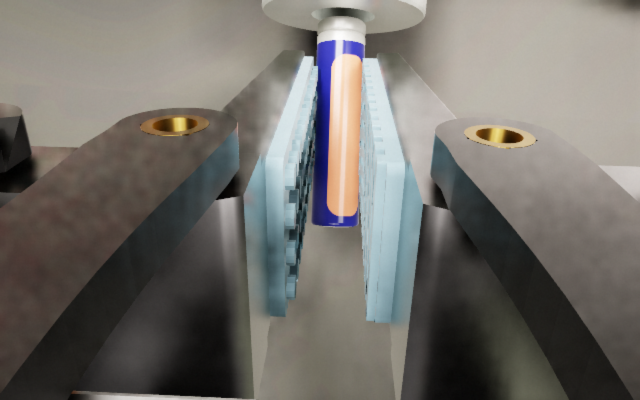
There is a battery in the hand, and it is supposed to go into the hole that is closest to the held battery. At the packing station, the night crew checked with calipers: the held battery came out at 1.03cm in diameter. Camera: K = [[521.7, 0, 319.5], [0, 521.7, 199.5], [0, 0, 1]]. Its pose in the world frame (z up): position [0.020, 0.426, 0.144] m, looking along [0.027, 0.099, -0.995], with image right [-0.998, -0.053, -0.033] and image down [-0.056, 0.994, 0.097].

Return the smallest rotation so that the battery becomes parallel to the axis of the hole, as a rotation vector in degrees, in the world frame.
[-4, 0, -1]
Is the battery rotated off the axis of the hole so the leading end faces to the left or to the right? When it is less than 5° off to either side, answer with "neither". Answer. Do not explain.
neither
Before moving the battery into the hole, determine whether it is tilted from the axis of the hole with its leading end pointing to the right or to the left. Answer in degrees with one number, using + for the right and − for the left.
-1
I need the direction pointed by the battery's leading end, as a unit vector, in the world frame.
[0.02, -1.00, -0.07]
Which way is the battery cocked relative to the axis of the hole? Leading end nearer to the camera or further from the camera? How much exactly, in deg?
further, 4°
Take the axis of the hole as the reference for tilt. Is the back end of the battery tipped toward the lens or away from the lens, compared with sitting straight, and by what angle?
Toward the lens, 4°
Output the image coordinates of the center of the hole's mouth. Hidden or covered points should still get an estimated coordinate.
(343, 16)
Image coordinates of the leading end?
(341, 18)
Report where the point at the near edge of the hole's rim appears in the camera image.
(343, 7)
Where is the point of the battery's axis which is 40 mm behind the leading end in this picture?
(335, 204)
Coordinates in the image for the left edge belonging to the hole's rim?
(311, 14)
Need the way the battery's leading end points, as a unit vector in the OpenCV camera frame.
[0.03, -1.00, -0.03]
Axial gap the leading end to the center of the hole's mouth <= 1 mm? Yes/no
yes
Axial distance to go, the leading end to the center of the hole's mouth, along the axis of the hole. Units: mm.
0.5 mm
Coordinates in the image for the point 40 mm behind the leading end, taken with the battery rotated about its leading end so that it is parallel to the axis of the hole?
(331, 203)
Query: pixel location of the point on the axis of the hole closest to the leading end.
(342, 18)
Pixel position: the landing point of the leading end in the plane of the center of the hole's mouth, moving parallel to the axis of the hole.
(342, 16)
